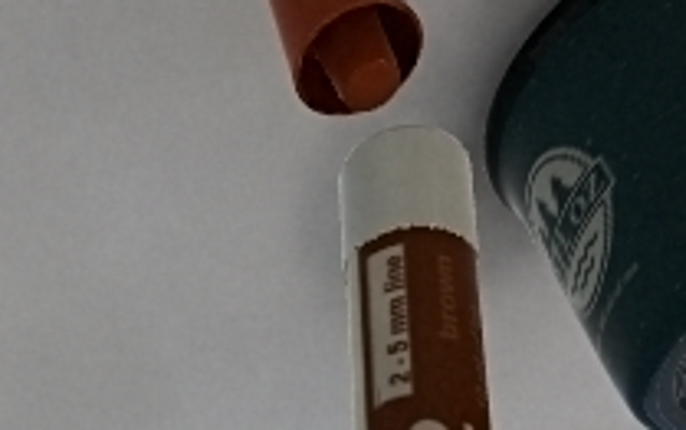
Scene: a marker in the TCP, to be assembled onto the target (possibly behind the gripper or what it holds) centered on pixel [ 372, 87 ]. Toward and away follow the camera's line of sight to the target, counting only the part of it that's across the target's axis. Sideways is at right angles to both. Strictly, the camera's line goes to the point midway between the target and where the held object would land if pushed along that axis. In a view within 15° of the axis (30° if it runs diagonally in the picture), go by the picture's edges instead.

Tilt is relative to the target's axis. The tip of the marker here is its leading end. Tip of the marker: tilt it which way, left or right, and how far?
17° to the left

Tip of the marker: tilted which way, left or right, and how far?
17° to the right

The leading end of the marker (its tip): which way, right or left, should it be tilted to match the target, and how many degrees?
Left, 17°

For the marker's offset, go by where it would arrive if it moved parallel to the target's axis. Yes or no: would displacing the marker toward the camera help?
Yes

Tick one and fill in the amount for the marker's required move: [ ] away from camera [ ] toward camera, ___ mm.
Toward camera, 5.3 mm
